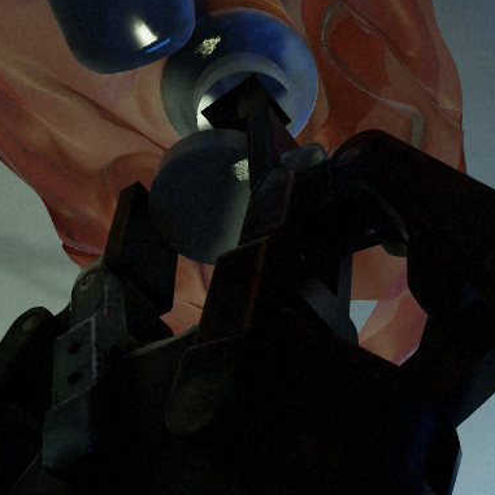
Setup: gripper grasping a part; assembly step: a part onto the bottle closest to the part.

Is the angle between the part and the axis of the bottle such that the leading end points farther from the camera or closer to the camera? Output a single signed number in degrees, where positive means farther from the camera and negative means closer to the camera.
2
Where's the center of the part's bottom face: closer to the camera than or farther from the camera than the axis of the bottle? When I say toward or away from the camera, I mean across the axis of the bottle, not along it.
farther
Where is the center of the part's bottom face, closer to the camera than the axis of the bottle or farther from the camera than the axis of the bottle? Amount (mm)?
10.4 mm farther
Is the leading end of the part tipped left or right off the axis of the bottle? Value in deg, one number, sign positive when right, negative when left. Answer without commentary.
6
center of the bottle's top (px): (246, 116)
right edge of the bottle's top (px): (295, 107)
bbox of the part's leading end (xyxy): [153, 128, 290, 245]
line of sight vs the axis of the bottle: 25°
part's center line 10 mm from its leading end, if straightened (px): (223, 208)
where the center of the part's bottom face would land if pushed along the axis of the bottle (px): (216, 151)
